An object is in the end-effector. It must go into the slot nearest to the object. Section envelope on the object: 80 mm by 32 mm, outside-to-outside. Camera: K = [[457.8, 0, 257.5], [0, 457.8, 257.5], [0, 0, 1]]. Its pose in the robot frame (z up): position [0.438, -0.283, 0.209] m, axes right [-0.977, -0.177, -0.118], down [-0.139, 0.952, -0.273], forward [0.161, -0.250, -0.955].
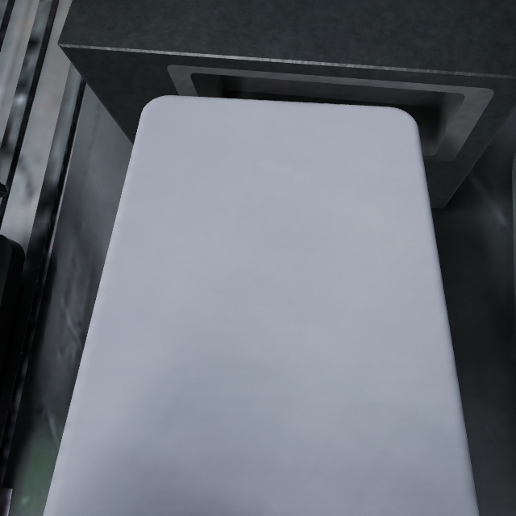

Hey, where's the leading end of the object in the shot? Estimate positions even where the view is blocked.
[277, 136]

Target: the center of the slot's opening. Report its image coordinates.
[320, 117]

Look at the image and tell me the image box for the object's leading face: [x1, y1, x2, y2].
[156, 91, 405, 174]

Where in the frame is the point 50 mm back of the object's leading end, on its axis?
[271, 274]

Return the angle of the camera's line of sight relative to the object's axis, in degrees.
46.2 degrees

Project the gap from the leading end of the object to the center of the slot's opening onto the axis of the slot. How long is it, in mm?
14.8 mm

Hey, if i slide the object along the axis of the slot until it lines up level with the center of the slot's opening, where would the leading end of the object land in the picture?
[284, 97]

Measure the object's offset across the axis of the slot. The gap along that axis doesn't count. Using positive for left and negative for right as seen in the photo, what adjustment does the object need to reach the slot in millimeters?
-13.0 mm

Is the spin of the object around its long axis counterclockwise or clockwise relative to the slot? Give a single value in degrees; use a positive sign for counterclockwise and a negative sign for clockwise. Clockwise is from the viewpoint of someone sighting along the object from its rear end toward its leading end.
-6.5

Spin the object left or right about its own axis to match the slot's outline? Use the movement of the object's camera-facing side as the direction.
Left

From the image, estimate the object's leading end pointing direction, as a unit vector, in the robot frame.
[0.15, -0.96, -0.23]

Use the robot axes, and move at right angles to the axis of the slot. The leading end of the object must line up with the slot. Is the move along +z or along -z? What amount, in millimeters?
-z, 9.7 mm

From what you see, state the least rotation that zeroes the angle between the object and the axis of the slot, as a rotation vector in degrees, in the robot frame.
[-13, 0, -9]

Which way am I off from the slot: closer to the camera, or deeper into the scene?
Closer to the camera.

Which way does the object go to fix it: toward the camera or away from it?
Away from the camera, 8.1 mm.

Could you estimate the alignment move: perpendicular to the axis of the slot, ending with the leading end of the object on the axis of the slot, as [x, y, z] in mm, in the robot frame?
[-11.9, 0.0, -9.7]

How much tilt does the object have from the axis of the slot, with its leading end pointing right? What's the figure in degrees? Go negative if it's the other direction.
-6.8

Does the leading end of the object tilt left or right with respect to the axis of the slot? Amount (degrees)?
Left, 6.8 degrees

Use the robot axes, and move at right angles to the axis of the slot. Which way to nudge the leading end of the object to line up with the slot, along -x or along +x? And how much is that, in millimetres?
-x, 11.9 mm

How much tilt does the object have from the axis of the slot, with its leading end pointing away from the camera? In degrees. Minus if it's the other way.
+14.3

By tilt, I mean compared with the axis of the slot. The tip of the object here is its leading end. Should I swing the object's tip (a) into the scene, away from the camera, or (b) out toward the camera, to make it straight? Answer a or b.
b
